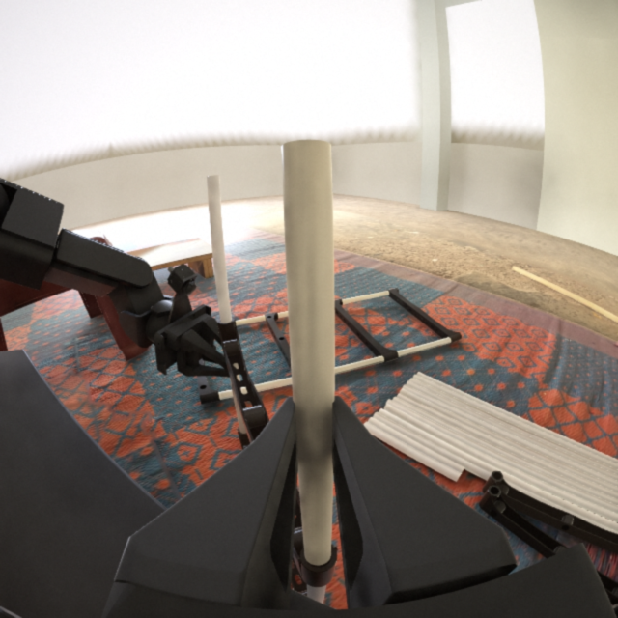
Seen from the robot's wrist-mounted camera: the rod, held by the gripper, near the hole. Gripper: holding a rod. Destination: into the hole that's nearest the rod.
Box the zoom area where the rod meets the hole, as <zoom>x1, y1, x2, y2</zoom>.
<zoom>290, 490, 390, 590</zoom>
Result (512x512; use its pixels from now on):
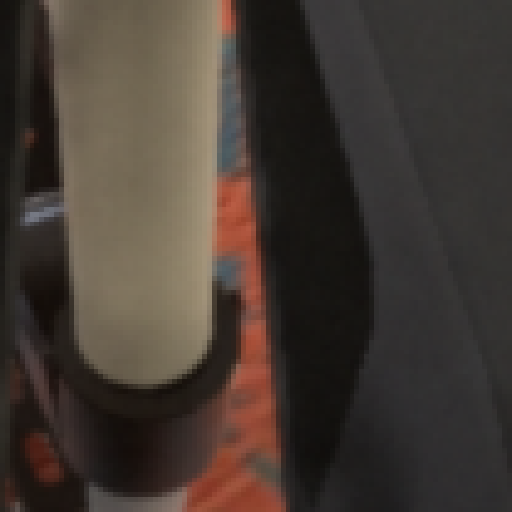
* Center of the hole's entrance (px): (147, 338)
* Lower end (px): (143, 332)
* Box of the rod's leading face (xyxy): [76, 281, 210, 385]
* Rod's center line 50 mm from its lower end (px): (136, 44)
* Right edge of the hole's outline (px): (214, 339)
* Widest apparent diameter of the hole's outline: 134 px
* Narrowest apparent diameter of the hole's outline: 112 px
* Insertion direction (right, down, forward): [0.01, 0.91, 0.42]
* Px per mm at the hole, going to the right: 9.9
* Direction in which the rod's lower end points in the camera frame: [0.03, 0.96, 0.28]
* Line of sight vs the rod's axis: 29°
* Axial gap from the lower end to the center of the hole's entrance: 1.7 mm
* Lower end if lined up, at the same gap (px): (147, 333)
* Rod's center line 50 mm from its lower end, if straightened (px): (151, 119)
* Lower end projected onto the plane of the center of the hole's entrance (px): (143, 337)

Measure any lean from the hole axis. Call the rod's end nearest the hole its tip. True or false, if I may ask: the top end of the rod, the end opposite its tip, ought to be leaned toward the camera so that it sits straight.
True

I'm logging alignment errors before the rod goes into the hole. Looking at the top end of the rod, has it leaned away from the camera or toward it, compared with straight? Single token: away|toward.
away

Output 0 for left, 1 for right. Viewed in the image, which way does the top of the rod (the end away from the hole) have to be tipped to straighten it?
1

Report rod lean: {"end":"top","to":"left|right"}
{"end":"top","to":"left"}
